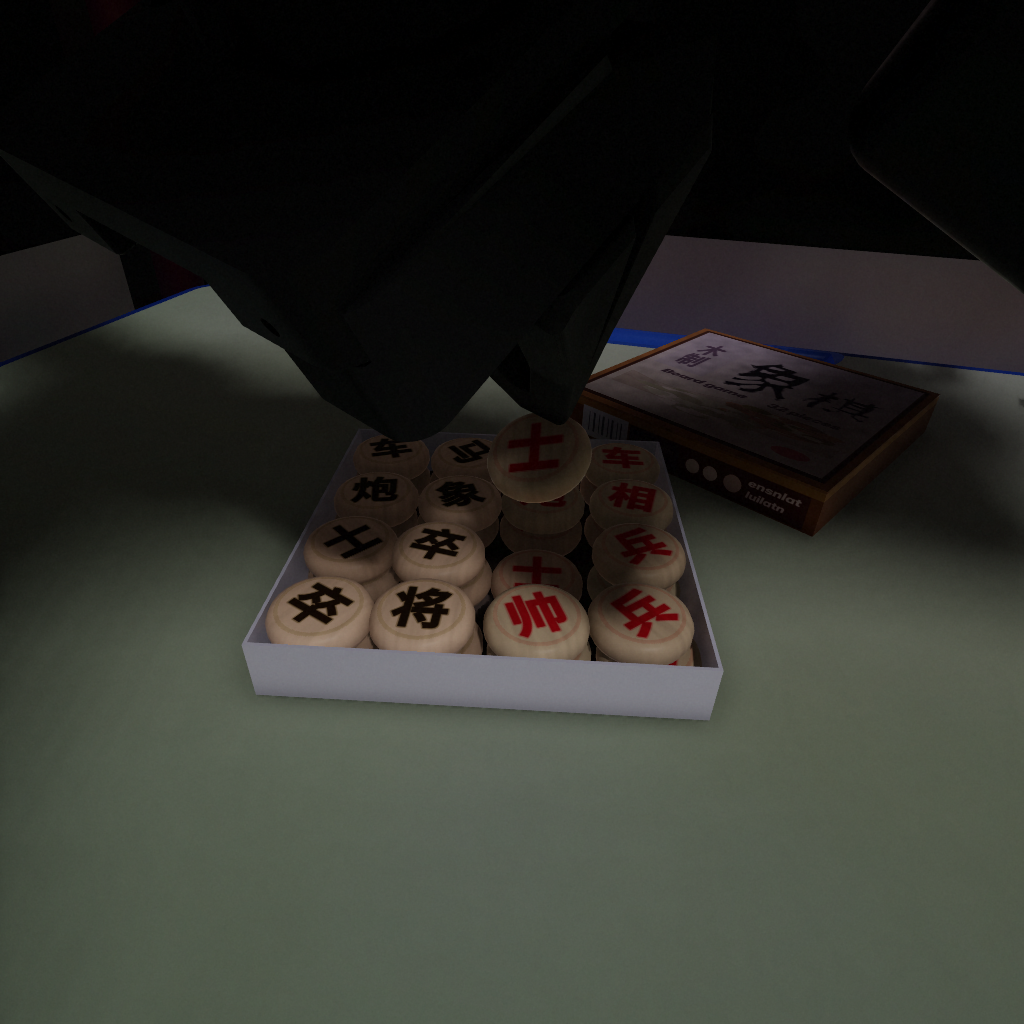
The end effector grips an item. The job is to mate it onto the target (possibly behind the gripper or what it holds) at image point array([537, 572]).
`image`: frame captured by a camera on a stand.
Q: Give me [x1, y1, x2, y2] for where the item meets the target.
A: [340, 410, 610, 680]
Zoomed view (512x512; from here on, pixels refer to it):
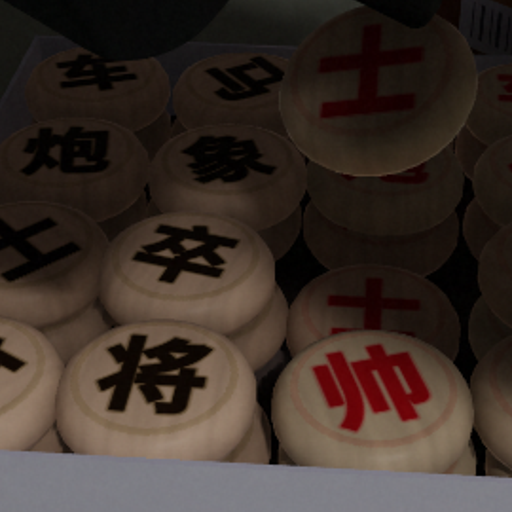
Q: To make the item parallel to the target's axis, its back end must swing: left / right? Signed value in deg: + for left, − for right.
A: -14.6
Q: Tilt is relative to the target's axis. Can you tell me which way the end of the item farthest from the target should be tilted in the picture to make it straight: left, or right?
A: Right
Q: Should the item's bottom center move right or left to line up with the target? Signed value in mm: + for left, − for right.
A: -0.2
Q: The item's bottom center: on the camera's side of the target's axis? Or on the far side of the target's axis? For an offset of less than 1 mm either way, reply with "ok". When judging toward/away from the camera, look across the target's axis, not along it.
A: ok
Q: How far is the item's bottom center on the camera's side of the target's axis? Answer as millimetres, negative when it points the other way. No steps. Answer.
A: -0.2
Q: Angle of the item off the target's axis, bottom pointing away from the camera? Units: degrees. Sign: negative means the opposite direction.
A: 21.8
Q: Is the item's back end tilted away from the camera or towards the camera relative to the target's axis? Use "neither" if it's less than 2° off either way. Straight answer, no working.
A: Towards
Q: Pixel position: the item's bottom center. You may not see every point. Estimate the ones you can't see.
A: [383, 106]
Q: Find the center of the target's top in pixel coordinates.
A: [374, 309]
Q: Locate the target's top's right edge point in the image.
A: [456, 313]
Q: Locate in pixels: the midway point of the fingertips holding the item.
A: [389, 1]
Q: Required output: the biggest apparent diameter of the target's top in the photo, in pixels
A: 165
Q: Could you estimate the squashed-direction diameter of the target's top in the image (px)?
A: 104
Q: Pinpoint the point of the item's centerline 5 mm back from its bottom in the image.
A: [375, 83]
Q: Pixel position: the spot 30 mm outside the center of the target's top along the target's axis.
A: [383, 140]
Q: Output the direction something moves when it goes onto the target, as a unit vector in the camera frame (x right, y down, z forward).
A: [-0.02, 0.83, 0.56]
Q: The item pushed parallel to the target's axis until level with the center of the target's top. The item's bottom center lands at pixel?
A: [372, 307]
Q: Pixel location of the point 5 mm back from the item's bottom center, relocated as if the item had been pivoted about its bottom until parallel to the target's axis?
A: [385, 74]
